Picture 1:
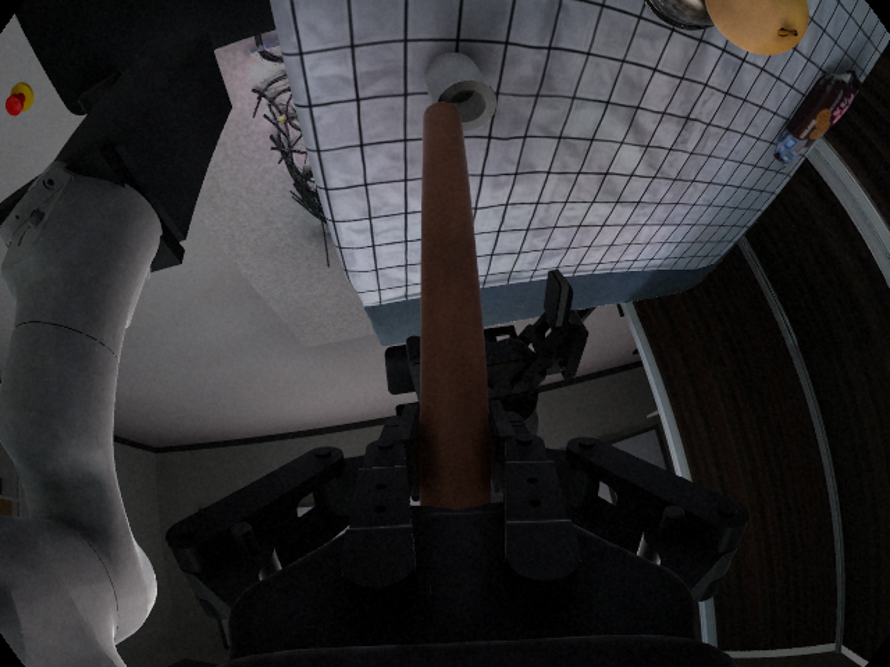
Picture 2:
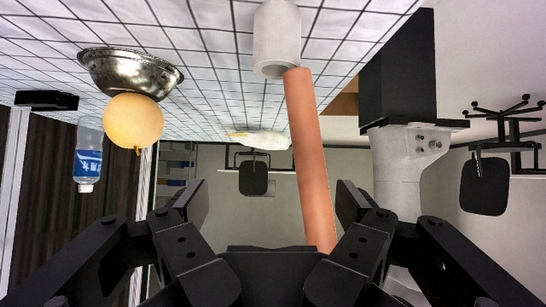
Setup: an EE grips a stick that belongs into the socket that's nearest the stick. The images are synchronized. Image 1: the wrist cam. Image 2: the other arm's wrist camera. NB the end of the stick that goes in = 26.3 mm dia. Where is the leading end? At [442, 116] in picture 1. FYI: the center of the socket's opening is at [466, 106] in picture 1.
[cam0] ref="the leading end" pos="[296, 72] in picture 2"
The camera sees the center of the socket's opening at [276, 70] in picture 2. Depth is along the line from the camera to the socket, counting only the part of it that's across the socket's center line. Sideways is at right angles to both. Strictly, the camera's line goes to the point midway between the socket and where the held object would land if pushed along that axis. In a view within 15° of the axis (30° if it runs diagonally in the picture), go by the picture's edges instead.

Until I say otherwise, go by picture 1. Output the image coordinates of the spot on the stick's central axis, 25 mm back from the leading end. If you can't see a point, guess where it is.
[442, 135]

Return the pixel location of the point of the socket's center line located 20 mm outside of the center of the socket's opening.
[474, 121]

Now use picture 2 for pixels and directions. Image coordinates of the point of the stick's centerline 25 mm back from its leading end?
[300, 99]

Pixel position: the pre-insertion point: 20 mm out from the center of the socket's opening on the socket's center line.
[275, 92]

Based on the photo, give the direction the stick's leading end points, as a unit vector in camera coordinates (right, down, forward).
[-0.14, -0.99, 0.07]

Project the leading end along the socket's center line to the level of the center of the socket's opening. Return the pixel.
[296, 69]

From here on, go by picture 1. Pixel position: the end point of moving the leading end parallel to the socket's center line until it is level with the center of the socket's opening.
[441, 114]

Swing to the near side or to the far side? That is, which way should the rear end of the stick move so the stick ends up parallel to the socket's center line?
far side

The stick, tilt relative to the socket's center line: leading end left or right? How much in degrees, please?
9° right

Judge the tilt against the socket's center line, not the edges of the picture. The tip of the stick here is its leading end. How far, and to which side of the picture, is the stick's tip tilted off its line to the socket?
9° to the right

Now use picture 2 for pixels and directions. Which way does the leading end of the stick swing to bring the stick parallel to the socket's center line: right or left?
right

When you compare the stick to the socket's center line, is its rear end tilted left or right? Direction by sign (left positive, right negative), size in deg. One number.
-10
